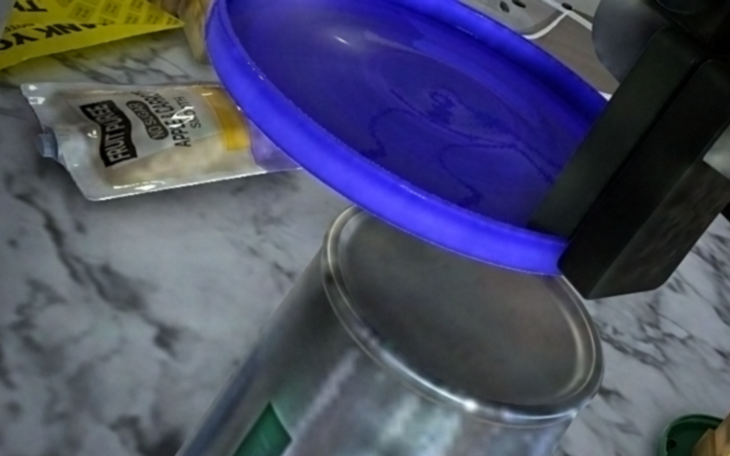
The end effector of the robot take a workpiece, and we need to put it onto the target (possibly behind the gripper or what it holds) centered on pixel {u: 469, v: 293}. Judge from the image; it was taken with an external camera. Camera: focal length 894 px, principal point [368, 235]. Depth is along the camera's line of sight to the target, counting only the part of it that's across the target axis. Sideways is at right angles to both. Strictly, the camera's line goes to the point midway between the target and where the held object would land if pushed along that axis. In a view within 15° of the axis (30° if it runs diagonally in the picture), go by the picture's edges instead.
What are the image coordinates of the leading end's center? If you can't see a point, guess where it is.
[437, 111]

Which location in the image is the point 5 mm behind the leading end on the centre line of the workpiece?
[450, 88]

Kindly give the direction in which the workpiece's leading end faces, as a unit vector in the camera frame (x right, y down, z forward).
[-0.40, 0.74, 0.53]

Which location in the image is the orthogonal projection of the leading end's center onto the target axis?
[558, 152]

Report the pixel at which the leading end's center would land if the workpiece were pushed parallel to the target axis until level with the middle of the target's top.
[357, 262]

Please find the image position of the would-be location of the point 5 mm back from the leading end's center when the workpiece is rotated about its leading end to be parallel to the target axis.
[449, 88]

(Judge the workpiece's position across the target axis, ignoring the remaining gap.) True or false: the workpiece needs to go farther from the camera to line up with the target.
True

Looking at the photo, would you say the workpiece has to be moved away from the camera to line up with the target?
Yes

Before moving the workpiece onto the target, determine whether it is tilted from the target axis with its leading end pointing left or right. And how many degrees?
1° left
